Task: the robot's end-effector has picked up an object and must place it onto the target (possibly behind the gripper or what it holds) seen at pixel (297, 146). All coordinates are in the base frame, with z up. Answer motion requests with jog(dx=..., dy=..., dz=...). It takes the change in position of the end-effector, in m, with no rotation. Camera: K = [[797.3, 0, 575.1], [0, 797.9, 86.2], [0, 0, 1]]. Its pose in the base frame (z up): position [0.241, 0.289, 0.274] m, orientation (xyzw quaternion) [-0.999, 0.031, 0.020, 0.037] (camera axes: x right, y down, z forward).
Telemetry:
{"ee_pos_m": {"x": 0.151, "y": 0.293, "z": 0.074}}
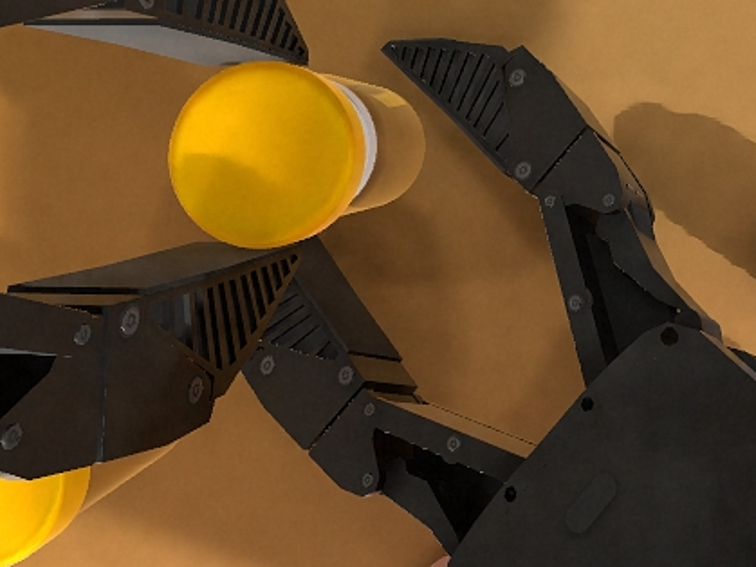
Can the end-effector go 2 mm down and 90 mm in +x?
jog(dx=0.090, dy=0.000, dz=-0.002)
